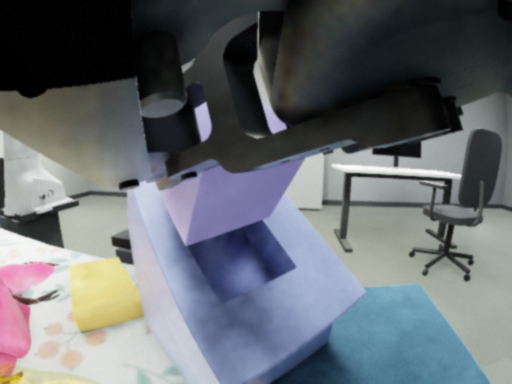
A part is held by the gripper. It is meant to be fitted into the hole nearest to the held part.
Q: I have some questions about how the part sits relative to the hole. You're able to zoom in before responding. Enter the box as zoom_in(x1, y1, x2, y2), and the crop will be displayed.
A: zoom_in(120, 80, 390, 350)
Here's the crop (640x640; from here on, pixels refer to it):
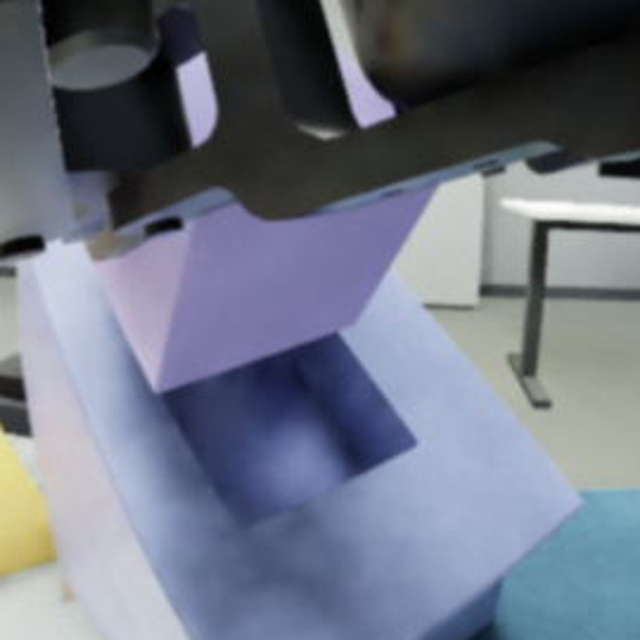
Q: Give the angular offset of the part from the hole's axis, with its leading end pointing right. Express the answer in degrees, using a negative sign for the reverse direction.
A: 0.0
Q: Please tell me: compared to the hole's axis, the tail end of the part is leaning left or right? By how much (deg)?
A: 0.0 degrees
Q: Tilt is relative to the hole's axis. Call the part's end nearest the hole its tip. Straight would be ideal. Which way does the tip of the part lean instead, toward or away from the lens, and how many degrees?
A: Away from the lens, 5.7°
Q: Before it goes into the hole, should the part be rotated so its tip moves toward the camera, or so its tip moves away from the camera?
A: It should be rotated so its tip moves toward the camera.
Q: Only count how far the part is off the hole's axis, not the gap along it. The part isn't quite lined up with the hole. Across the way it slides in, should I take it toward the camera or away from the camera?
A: toward
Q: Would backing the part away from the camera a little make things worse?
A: Yes
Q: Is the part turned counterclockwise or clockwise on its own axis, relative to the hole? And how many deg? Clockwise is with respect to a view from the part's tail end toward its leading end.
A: 1.4 degrees counterclockwise
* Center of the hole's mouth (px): [278, 393]
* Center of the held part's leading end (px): [211, 270]
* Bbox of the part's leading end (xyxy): [70, 183, 358, 396]
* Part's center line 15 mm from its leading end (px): [225, 224]
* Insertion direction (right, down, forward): [-0.35, 0.72, 0.59]
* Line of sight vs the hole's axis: 40.5 degrees
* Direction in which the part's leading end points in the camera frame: [-0.33, 0.66, 0.67]
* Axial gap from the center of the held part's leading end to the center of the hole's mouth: 14.9 mm
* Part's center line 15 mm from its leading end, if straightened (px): [227, 220]
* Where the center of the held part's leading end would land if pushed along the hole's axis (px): [197, 313]
